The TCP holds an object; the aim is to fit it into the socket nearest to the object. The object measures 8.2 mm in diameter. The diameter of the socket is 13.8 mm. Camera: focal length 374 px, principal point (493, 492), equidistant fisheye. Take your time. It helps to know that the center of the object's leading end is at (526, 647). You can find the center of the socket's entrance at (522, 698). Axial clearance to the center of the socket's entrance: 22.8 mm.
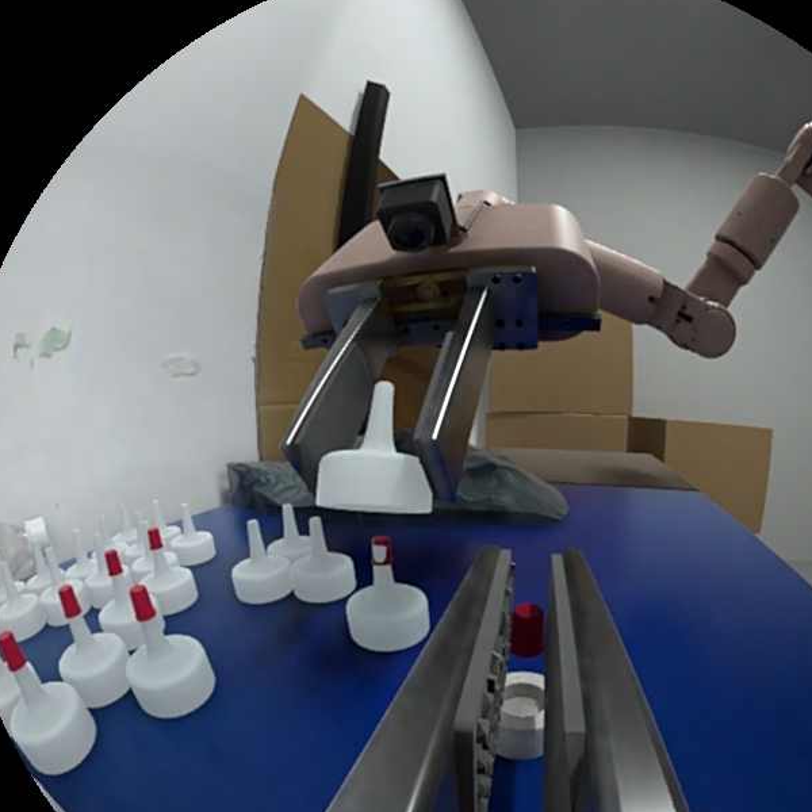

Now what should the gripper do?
Shift the object 6.4 mm away from the camera. Then slide it straight in.
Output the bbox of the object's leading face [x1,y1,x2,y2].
[507, 636, 544, 658]
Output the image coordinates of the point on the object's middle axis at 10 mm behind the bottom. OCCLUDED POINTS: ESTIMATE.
(528, 610)
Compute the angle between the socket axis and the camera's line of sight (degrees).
46.0
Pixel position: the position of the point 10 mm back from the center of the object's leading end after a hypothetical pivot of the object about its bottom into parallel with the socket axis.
(527, 609)
